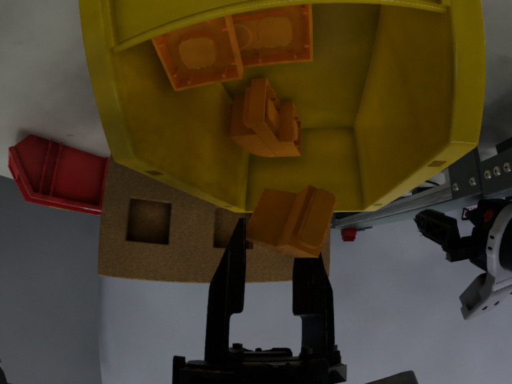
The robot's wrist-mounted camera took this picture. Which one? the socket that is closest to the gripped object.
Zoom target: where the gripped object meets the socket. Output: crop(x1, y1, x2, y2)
crop(130, 120, 370, 360)
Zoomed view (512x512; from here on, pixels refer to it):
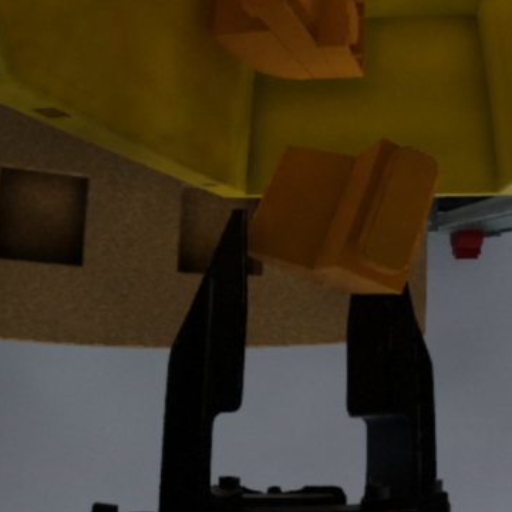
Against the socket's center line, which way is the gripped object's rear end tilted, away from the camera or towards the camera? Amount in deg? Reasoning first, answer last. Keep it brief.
If it were straight, the gripped object would be seen about 28° from end-on
It's seen about 16° from end-on
Its rear end leans 28 - 16 = 12° towards the camera, so its leading end points away from the camera
Answer: 12° towards
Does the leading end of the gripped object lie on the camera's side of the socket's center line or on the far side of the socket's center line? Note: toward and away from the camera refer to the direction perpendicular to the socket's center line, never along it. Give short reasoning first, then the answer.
Leading end at (307, 224), socket at (222, 230)
Gap along the axis ≈ 69.8 mm
Pushed straight in, it lands at (229, 232)
Its miss has a component of 6.4 px away from the camera
Scale that way ≈ 2.31 px/mm
Offset = 6.4 / 2.31 = 2.8 mm
Answer: Far side
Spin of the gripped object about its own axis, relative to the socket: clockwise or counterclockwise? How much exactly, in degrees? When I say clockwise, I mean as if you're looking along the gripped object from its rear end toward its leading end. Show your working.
Across its leading end, its midline runs from (259, 202) to (354, 245)
Matched to the socket, that would run from (255, 222) to (358, 225)
So it's rolled about 22° clockwise
Answer: 22° clockwise
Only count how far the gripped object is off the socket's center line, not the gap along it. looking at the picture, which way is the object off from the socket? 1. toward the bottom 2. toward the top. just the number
1
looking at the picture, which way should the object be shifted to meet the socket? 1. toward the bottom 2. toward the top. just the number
2
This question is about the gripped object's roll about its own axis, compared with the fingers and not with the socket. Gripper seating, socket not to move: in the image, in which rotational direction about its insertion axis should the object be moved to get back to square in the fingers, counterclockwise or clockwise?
Counterclockwise
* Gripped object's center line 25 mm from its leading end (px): (332, 211)
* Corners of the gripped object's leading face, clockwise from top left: (279, 155), (372, 198), (335, 293), (237, 251)
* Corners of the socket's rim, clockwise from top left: (181, 182), (265, 190), (262, 276), (177, 272)
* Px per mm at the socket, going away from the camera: 2.3
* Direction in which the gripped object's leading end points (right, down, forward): [-0.16, 0.25, 0.95]
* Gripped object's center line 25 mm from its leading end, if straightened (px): (355, 218)
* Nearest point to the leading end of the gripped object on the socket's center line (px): (298, 221)
